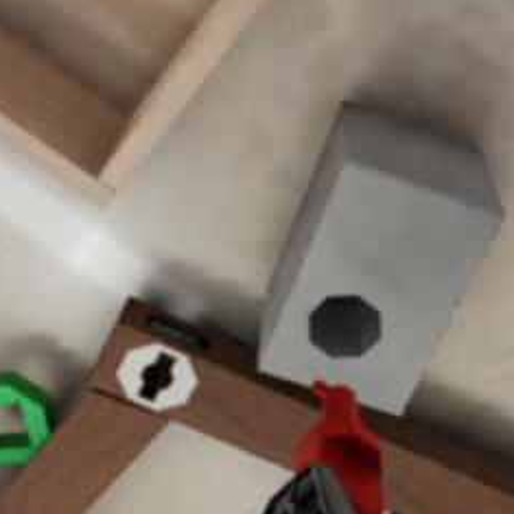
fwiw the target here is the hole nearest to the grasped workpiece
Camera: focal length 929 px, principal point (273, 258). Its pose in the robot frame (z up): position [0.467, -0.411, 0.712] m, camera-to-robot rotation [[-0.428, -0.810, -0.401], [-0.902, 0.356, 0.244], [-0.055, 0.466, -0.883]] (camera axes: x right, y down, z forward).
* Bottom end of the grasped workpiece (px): (339, 395)
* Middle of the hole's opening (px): (344, 327)
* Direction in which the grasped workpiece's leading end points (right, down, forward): [0.07, -0.46, 0.88]
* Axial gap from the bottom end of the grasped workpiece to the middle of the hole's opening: 28 mm
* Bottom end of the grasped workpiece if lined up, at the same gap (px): (346, 389)
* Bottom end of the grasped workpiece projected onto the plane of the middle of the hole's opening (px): (338, 332)
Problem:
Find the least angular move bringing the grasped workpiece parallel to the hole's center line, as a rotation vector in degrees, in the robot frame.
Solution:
[1, 0, 0]
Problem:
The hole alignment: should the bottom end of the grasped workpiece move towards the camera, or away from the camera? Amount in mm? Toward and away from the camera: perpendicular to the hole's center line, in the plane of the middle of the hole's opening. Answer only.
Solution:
2 mm towards
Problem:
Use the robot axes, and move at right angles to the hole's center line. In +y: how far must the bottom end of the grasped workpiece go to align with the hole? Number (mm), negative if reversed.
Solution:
-2
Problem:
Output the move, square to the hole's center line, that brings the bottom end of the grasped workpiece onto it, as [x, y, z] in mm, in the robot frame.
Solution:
[0.9, -2.1, 0.0]
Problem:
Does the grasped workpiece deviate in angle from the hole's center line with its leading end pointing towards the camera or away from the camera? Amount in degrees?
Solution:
0 deg
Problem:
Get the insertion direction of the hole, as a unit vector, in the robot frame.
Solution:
[0.00, 0.00, -1.00]
